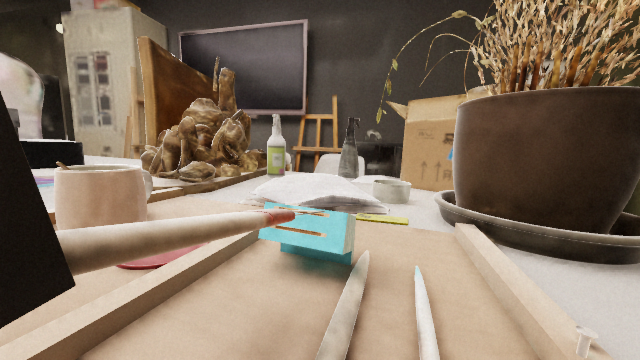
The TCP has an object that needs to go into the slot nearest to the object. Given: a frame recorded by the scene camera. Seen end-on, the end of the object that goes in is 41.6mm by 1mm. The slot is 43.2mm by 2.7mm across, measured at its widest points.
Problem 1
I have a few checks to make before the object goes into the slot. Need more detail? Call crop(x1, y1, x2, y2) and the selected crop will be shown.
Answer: crop(110, 50, 340, 280)
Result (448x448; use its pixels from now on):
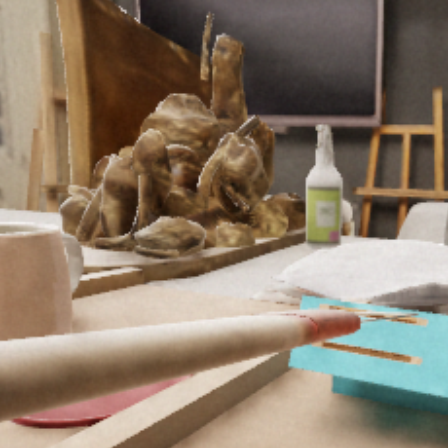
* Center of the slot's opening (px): (371, 314)
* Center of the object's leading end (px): (375, 313)
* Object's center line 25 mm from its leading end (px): (353, 317)
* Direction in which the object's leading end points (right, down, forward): [0.29, 0.06, 0.95]
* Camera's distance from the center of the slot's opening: 21.3 cm
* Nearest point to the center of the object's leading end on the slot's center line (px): (371, 314)
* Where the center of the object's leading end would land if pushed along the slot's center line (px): (376, 313)
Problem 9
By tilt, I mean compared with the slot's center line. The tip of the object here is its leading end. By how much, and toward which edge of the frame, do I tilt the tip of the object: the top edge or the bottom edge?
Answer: 9° toward the bottom edge
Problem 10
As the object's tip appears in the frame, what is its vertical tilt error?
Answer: Tip tilted up
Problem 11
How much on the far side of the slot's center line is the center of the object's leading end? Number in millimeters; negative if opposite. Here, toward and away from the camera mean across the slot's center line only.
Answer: -2
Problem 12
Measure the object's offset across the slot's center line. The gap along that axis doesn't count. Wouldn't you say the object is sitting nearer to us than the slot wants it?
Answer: Yes
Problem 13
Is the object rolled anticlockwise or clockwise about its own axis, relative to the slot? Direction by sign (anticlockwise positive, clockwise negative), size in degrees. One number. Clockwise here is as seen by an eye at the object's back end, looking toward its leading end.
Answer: 7
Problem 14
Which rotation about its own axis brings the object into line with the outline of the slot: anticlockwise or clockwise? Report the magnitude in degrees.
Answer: 7 degrees clockwise
